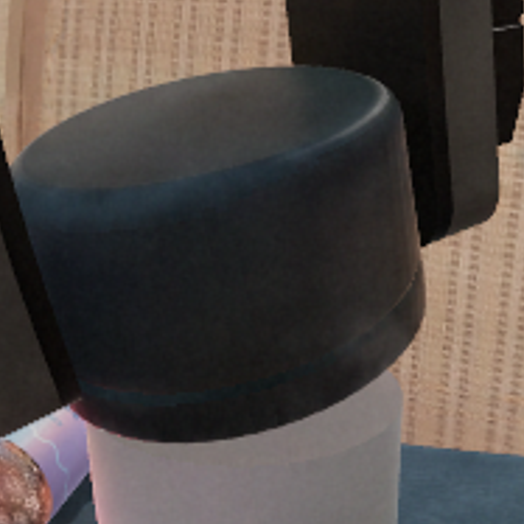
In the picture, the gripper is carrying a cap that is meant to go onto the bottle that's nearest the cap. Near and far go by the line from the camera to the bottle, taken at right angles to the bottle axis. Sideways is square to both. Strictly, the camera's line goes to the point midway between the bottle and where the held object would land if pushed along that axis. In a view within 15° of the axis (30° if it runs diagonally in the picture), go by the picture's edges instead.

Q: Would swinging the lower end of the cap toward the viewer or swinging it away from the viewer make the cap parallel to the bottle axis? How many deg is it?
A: 10° toward
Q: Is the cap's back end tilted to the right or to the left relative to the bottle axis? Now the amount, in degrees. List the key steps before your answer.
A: Lower end at (237, 323)
10 mm back along its center line: (213, 211)
If it were straight, that would be at (241, 203)
The difference has a component of 27.5 px to the left
At about 12.56 px/mm, that's 27.5 / 12.56 = 2.2 mm
Its back end leans asin(2.2 / 10) = 13° that way, so its lower end points to the right
Answer: 13° left
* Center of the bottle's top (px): (243, 386)
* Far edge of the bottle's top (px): (242, 328)
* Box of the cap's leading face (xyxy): [56, 237, 426, 448]
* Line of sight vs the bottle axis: 66°
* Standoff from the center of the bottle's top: 4.9 mm
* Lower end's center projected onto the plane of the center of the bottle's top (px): (237, 378)
